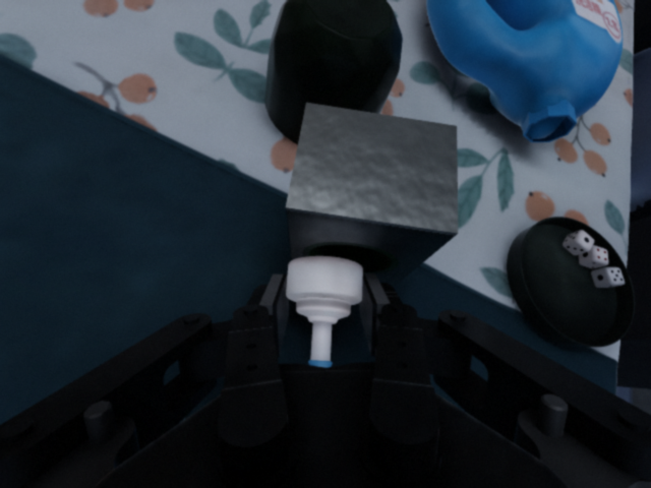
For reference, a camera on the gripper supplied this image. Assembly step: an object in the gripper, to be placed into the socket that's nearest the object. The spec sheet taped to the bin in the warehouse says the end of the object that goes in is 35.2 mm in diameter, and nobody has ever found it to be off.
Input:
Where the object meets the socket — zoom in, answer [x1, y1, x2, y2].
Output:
[240, 170, 450, 380]
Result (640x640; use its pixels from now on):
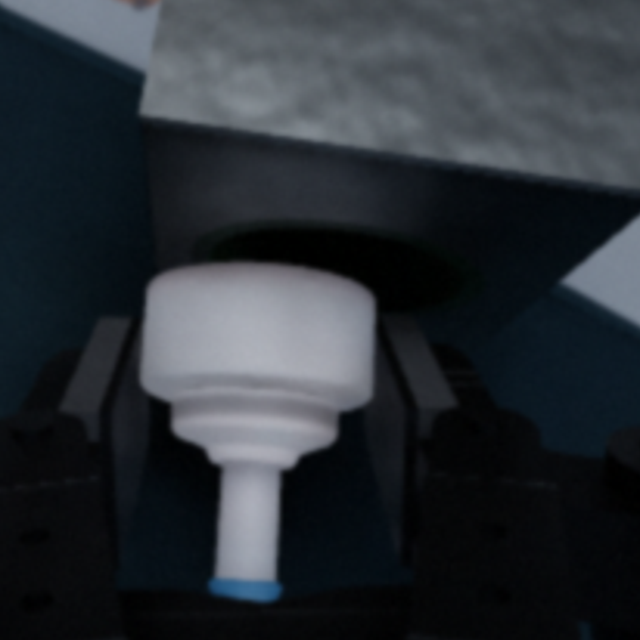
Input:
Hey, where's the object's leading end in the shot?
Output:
(260, 296)
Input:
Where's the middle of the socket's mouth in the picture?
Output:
(334, 274)
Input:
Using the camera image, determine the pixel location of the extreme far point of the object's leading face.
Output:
(260, 324)
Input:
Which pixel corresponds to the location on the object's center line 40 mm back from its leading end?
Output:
(247, 568)
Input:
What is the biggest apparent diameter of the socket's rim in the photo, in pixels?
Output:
256 px
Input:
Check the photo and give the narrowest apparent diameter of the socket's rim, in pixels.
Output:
80 px
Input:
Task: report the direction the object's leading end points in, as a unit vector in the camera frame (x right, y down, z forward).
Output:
[0.05, -0.94, 0.34]
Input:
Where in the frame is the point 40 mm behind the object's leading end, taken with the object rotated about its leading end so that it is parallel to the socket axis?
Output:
(223, 565)
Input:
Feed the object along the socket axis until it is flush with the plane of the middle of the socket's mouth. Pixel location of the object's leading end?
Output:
(262, 283)
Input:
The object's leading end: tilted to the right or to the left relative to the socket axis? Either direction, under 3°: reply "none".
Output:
Left
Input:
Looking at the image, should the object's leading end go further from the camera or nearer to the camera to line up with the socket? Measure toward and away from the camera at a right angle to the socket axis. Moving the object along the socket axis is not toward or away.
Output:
Nearer
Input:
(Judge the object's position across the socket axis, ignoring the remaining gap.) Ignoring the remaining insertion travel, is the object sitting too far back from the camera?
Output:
Yes.
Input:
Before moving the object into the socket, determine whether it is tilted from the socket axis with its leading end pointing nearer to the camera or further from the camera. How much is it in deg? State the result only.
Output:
Nearer, 1°
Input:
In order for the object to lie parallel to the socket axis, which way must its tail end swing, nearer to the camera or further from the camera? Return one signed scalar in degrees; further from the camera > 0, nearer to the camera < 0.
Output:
-1
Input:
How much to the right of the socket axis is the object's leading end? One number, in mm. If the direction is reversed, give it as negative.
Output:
-11
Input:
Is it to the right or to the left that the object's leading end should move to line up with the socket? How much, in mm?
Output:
Right, 11 mm
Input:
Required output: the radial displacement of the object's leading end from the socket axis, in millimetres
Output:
14 mm
